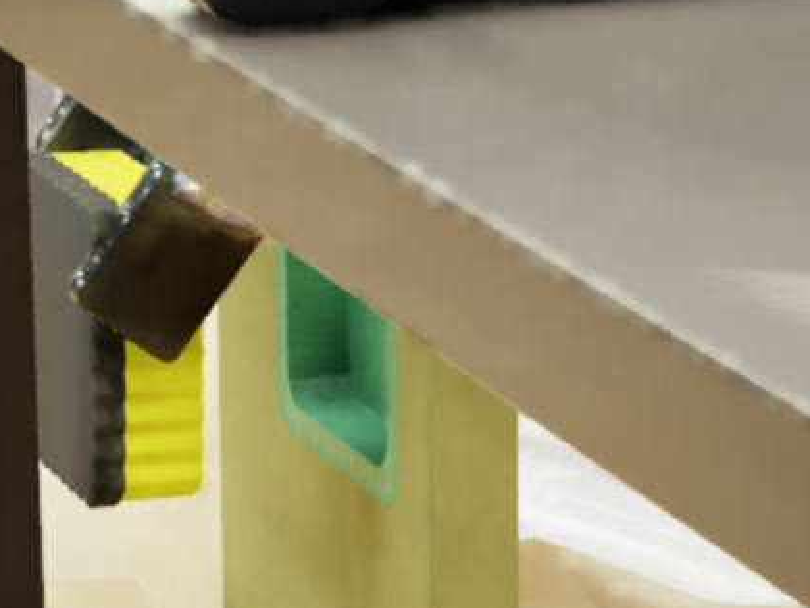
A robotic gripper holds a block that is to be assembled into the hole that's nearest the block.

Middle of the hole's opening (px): [333, 287]

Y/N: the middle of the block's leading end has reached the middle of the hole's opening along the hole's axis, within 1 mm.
No

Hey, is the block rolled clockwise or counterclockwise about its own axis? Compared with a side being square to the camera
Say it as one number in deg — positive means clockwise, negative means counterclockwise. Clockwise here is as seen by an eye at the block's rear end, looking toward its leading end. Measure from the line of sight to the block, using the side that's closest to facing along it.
14
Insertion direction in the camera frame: [0.96, -0.08, 0.27]
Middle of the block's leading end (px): [160, 319]
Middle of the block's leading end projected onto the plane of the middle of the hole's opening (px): [335, 303]
